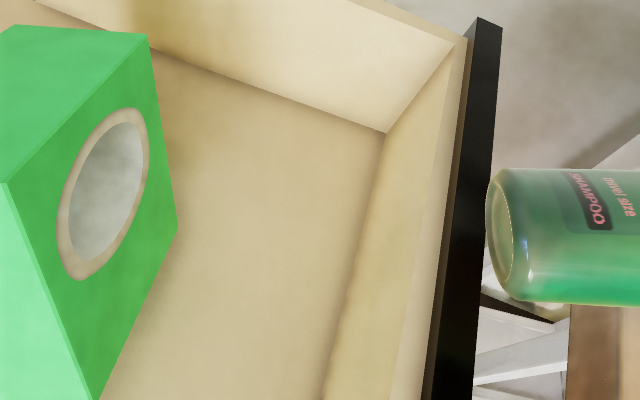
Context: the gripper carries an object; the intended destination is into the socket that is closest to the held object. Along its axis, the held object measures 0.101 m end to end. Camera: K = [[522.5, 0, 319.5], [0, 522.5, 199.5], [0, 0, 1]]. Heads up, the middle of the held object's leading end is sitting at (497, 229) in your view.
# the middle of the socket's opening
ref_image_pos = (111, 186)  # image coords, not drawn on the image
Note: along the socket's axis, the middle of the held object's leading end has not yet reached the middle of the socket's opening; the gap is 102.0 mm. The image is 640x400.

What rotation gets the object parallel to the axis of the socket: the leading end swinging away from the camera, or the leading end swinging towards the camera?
towards

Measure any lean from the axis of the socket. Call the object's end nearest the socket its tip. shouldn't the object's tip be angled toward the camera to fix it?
yes

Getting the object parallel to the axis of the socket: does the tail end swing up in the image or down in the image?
down

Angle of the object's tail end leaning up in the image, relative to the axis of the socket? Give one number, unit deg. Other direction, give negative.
+3

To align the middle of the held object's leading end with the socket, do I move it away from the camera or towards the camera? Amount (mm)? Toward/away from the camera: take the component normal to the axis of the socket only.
towards, 2 mm

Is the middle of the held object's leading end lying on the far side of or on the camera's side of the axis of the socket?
far side
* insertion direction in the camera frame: [-1.00, -0.09, 0.04]
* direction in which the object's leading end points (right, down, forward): [-1.00, -0.03, 0.08]
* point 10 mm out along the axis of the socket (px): (148, 190)
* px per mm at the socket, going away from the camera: 1.7
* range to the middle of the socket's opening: 14.9 cm
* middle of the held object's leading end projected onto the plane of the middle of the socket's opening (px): (112, 196)
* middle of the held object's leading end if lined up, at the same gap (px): (500, 220)
